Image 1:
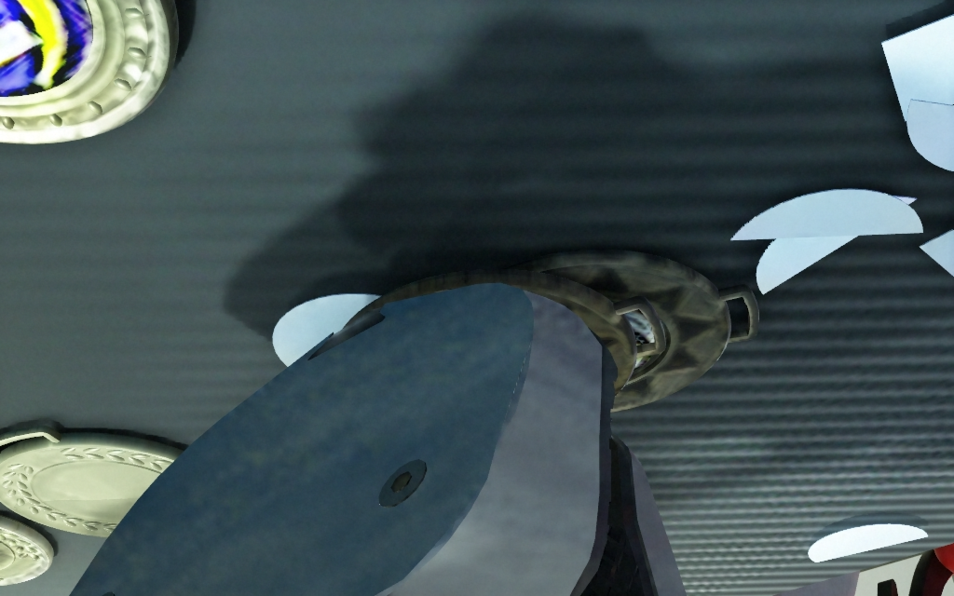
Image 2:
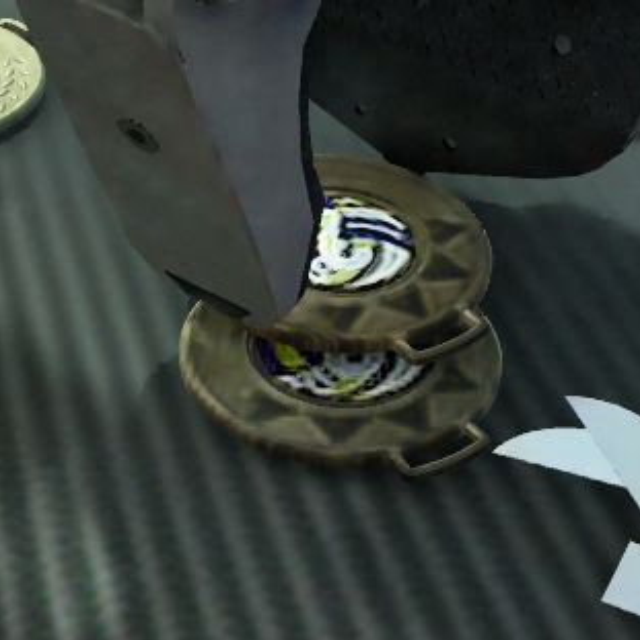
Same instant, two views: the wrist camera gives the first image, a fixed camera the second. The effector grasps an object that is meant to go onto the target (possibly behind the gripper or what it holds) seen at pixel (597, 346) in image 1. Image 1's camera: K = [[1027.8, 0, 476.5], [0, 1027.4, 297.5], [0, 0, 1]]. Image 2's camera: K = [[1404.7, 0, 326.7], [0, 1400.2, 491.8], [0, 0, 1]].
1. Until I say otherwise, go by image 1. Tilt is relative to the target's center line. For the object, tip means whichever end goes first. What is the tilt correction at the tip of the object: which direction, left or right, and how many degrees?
Right, 1.8°
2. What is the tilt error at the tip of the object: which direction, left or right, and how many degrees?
Left, 1.8°
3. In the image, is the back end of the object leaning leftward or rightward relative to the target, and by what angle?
Rightward, 1.8°
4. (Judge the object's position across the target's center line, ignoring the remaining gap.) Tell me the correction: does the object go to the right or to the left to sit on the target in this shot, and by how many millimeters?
To the right, 13 millimeters
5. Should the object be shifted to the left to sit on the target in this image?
No
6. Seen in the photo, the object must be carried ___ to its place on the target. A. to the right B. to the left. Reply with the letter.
A
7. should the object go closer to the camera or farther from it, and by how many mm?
farther from the camera, 5 mm
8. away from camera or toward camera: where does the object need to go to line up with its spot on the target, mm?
away from camera, 5 mm
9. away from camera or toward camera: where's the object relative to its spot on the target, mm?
toward camera, 5 mm
